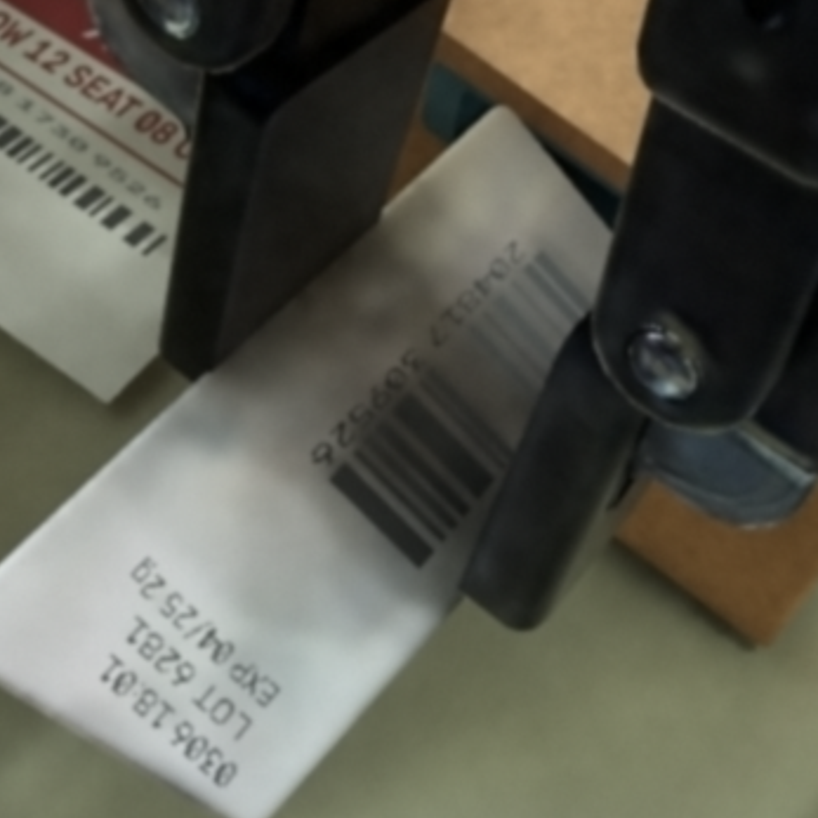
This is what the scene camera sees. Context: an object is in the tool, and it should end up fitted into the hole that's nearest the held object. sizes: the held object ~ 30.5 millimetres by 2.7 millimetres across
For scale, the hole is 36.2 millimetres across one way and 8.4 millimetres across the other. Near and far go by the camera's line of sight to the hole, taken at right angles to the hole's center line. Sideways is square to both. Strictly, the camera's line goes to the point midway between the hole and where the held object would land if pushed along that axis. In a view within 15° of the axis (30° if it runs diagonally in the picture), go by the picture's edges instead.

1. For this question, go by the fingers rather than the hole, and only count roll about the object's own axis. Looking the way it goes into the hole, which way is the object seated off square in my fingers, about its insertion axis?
Clockwise
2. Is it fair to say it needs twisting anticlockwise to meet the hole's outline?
Yes
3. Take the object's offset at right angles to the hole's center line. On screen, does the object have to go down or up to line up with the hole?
Up
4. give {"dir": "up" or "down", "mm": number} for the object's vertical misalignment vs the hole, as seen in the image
{"dir": "down", "mm": 1}
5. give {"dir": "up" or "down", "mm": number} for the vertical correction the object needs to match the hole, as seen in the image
{"dir": "up", "mm": 1}
